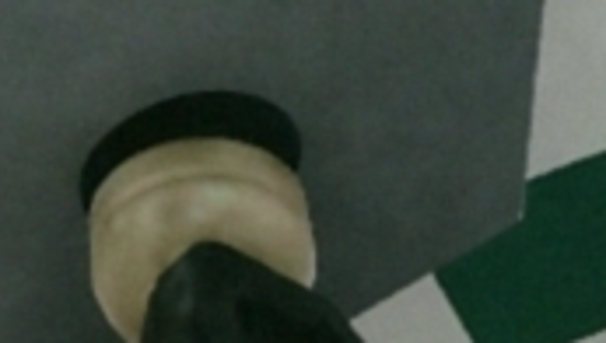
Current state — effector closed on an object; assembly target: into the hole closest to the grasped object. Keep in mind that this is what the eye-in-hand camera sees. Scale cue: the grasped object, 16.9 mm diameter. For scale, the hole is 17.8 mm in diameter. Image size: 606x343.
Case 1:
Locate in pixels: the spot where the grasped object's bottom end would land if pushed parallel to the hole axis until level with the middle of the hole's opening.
(191, 191)
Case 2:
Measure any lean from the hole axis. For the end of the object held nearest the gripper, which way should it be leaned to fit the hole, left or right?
right
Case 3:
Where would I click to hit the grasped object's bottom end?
(197, 213)
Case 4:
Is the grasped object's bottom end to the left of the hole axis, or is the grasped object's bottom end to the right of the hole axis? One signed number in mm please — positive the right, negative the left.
-0.5
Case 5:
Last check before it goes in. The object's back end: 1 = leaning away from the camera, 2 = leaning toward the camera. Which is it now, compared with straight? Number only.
2
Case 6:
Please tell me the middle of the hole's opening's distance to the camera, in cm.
13.8 cm
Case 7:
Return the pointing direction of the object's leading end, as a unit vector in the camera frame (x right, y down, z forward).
[-0.05, -0.57, 0.82]
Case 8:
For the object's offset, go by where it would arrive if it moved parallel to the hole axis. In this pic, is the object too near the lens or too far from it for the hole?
Too far
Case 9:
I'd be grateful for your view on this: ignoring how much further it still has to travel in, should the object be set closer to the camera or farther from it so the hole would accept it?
closer
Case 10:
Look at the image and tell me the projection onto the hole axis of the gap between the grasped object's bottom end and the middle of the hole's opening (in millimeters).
2.2 mm
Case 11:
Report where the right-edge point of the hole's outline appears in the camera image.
(300, 136)
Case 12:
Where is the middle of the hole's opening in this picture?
(191, 171)
